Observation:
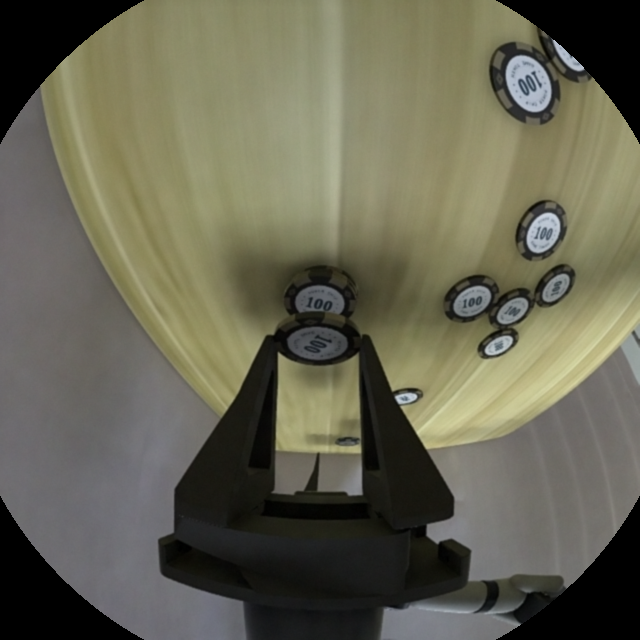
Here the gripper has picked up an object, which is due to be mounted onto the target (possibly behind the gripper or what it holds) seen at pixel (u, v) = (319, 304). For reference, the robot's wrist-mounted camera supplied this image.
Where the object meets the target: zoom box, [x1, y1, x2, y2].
[190, 170, 390, 370]
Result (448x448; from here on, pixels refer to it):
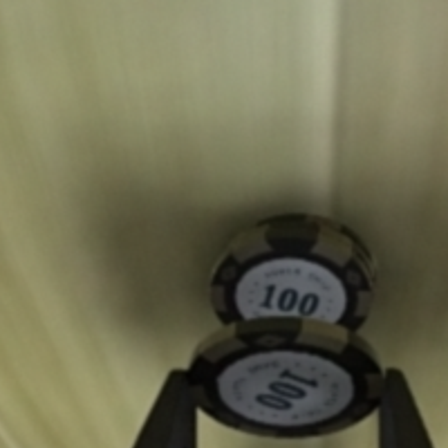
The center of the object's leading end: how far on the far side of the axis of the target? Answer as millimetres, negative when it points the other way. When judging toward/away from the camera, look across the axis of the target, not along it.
-6.2
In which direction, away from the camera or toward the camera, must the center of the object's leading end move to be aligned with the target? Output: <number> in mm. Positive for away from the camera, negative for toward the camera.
6.2
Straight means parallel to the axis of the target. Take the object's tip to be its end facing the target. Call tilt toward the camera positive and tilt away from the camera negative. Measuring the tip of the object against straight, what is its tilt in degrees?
+3°
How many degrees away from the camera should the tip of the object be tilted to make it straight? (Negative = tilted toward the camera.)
3°
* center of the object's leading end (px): x=286, y=378
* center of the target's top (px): x=290, y=301
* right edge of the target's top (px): x=372, y=306
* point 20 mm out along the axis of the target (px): x=286, y=365
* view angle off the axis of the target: 45°
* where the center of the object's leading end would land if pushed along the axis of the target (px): x=292, y=282
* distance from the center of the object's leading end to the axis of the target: 6.2 mm
